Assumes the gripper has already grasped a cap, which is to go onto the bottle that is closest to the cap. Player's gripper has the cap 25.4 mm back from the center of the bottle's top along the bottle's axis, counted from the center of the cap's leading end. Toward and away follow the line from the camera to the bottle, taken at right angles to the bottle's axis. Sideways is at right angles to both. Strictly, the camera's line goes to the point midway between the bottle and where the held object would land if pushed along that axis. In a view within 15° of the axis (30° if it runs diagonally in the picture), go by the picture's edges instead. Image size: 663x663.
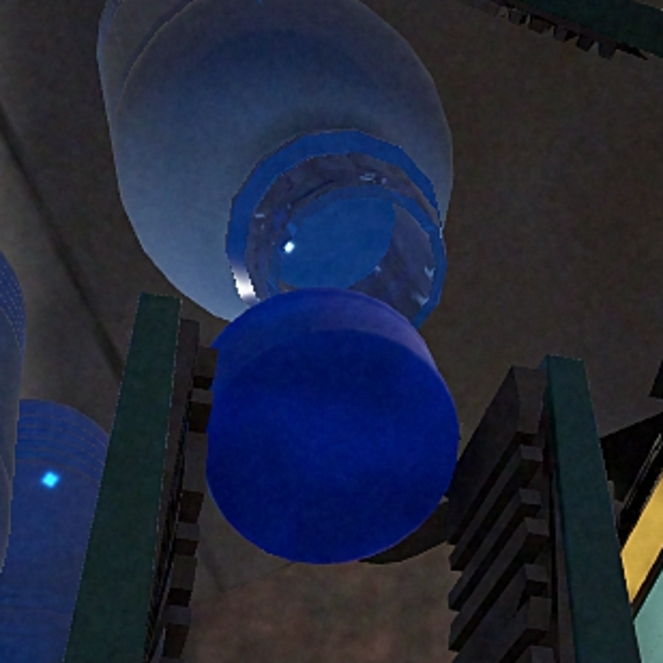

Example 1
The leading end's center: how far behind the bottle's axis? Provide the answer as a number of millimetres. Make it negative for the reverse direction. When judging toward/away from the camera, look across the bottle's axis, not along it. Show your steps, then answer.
Leading end at [314, 405], bottle at [358, 273]
Gap along the axis ≈ 25.4 mm
Pushed straight on, it lands at [281, 329]
Its miss has a component of 11.6 px away from the viewer
Scale that way ≈ 6.96 px/mm
Offset = 11.6 / 6.96 = 1.7 mm
So: 1.7
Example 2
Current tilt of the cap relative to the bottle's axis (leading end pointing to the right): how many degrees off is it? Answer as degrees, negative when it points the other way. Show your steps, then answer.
Leading end at [314, 405]
10 mm back along its center line: [329, 443]
If it were straight, that would be at [330, 441]
The difference has a component of 1.8 px to the left
At about 9.11 px/mm, that's 1.8 / 9.11 = 0.2 mm
Its rear end leans asin(0.2 / 10) = 1° that way, so its leading end points to the right
So: 1
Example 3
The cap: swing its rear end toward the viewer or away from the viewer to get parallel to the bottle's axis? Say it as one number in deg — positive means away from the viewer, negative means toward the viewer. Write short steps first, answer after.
If it were straight, the cap would be seen about 26° from end-on
It's seen about 27° from end-on
Its rear end leans 27 - 26 = 1° away from the viewer, so its leading end points toward the viewer
So: -1
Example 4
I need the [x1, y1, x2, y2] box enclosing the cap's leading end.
[190, 287, 436, 512]
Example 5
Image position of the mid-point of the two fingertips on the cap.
[338, 403]
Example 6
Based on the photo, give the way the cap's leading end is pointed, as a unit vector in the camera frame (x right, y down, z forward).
[-0.11, -0.44, 0.89]
